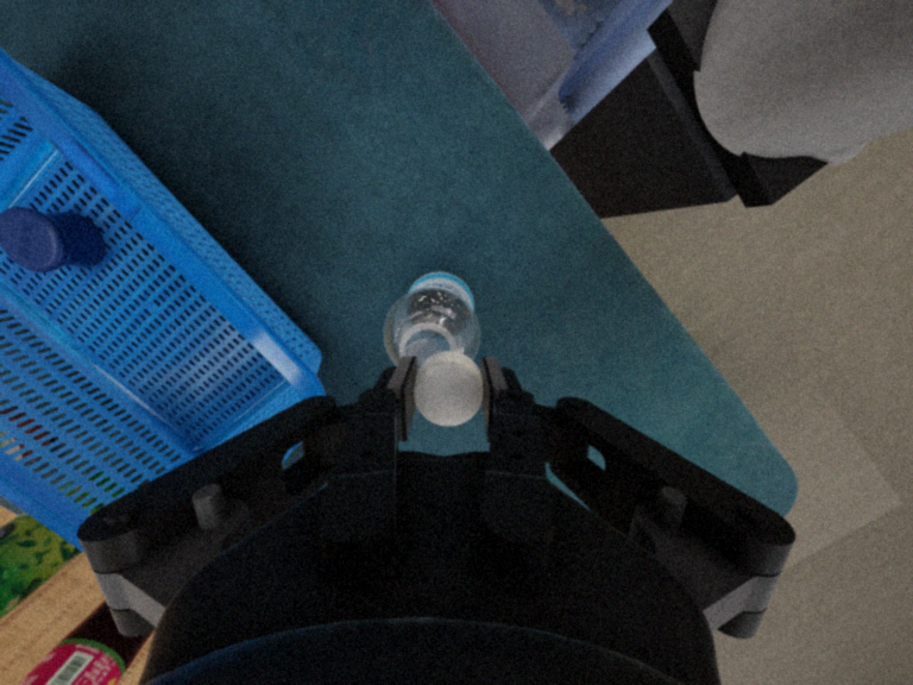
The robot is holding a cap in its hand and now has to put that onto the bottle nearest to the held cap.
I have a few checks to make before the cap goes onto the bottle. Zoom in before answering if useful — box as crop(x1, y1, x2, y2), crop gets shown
crop(370, 300, 560, 490)
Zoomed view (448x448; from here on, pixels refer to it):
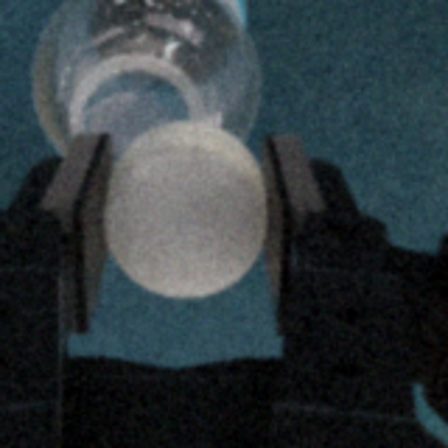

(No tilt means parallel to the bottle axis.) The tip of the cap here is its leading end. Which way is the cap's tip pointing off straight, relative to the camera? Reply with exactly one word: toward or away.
away

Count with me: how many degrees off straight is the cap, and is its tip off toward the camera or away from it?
6.9 degrees, away from the camera.

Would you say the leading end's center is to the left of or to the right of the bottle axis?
right

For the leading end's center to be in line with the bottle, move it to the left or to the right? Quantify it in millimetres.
12.8 mm left

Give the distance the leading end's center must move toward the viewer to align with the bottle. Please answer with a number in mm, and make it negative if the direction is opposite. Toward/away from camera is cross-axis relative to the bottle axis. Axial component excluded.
4.3

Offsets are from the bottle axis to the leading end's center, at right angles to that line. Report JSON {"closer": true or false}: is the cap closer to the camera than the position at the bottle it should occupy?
{"closer": false}

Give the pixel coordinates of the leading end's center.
(187, 195)

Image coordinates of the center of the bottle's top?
(130, 148)

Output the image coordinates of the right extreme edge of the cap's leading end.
(263, 207)

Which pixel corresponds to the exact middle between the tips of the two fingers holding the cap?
(186, 193)

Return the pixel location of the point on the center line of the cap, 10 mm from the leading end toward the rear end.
(186, 212)

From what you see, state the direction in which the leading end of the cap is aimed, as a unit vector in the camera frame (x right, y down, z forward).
[0.00, -0.18, 0.98]

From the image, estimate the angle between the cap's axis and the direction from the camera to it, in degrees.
17.6

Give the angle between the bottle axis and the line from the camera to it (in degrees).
21.8

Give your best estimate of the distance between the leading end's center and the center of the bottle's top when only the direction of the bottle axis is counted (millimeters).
9.9

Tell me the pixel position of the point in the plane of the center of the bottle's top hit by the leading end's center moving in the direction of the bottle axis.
(188, 176)

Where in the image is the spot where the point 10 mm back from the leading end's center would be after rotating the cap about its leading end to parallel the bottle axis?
(185, 218)
